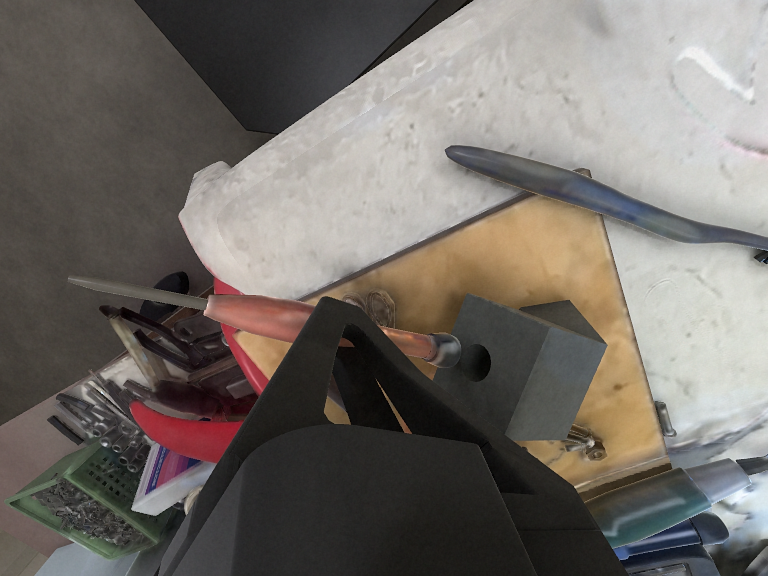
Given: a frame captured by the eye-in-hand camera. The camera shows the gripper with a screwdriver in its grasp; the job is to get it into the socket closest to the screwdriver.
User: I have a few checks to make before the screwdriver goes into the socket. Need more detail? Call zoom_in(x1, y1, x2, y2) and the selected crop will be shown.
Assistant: zoom_in(340, 270, 510, 440)
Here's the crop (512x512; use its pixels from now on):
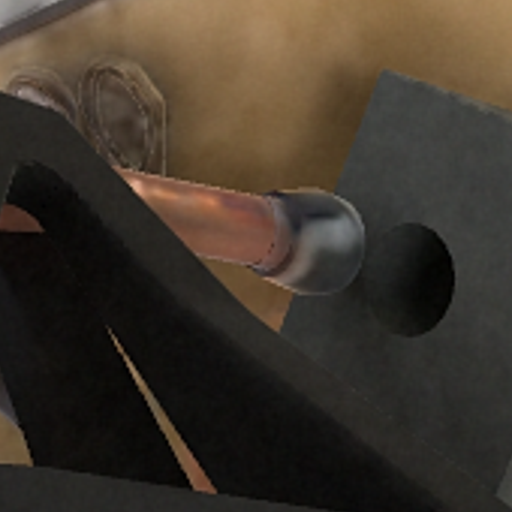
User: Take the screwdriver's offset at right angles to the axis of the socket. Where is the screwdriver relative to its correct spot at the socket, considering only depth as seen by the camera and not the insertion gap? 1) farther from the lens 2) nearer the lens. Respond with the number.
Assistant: 1
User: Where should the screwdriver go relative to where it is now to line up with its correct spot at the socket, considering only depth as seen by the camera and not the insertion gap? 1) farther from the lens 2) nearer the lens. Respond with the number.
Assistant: 2
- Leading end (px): [339, 246]
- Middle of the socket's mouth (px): [408, 279]
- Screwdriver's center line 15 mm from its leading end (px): [255, 230]
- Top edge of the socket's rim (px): [415, 222]
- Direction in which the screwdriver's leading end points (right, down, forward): [0.82, 0.23, 0.53]
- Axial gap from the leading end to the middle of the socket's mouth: 4.1 mm
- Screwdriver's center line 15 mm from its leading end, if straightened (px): [256, 231]
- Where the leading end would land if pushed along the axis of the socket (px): [360, 250]
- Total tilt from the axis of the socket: 1°
